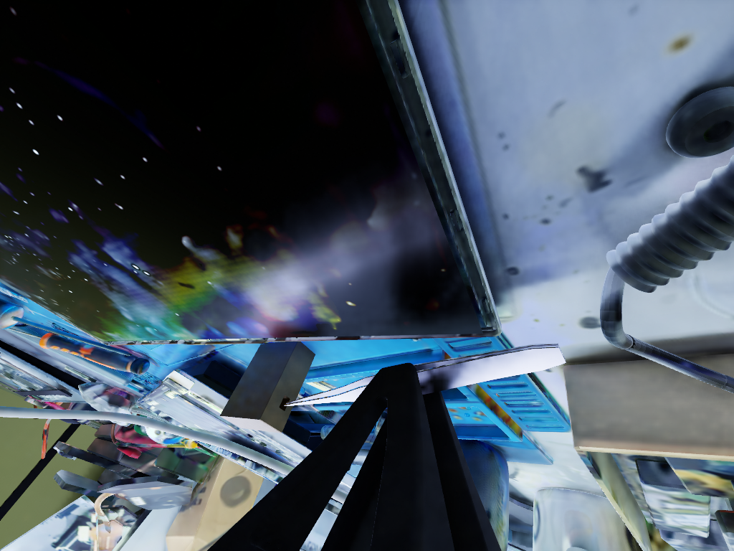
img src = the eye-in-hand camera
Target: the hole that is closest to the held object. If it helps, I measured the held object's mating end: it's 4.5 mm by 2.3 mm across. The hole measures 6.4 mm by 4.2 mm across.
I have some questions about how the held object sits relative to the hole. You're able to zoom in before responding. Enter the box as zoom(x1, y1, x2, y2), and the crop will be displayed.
zoom(250, 370, 350, 470)
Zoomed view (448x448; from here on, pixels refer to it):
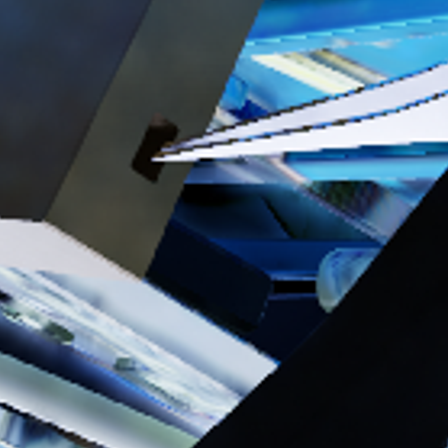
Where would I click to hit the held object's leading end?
(160, 152)
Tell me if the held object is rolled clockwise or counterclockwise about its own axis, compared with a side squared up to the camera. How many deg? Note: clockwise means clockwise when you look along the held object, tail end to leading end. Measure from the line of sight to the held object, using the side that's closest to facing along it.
35.8° counterclockwise
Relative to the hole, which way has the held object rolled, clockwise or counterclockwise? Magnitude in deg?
21.1° clockwise
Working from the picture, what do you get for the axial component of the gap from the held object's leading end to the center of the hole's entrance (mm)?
3.6
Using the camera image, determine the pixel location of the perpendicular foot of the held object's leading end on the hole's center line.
(176, 148)
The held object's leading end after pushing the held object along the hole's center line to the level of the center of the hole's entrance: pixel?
(139, 151)
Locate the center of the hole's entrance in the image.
(155, 147)
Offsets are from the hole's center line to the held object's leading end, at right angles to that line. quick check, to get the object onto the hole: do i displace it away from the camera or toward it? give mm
away from the camera, 2.2 mm
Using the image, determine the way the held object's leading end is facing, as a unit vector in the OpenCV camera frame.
[-0.77, 0.34, 0.54]
